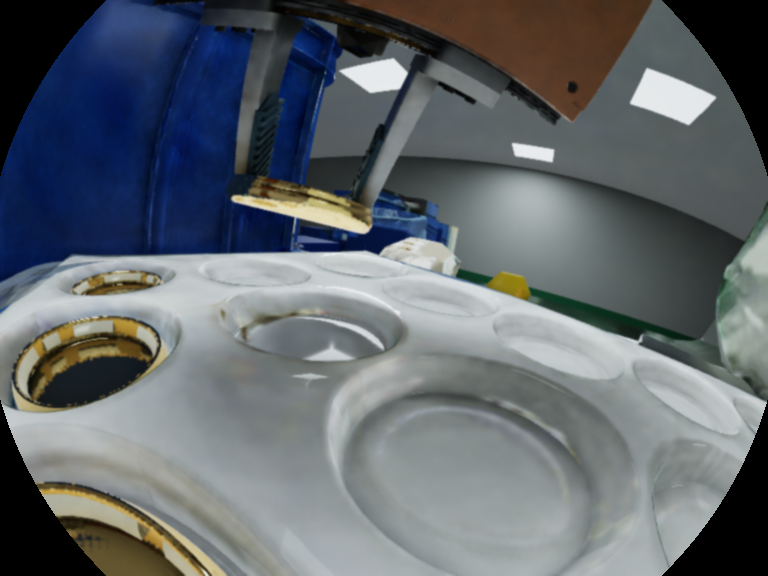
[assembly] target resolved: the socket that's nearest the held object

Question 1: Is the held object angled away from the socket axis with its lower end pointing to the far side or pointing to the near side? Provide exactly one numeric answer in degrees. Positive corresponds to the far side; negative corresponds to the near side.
-1
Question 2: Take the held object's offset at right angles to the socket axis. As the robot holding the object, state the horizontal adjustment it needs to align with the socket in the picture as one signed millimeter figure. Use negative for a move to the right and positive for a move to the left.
-12.3 mm
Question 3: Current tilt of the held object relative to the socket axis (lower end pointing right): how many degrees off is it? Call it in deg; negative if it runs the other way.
-8
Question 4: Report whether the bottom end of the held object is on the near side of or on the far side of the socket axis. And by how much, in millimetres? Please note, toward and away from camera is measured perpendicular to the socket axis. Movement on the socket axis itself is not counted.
7.8 mm to the far side
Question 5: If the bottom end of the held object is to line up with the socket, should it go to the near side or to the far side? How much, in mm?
7.8 mm to the near side
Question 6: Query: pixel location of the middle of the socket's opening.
(313,311)
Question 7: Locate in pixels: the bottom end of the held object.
(296,216)
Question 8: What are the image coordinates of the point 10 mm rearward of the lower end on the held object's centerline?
(302,194)
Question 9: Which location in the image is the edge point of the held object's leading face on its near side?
(291,216)
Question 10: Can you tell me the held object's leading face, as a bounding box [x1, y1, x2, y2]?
[225, 199, 366, 235]
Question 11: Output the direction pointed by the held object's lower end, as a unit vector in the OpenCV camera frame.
[-0.28, 0.94, 0.18]
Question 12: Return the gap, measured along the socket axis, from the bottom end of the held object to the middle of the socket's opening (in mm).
40.9
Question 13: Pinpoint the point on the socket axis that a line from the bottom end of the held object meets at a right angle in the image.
(324,219)
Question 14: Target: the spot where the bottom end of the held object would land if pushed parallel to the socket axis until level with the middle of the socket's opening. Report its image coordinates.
(287,304)
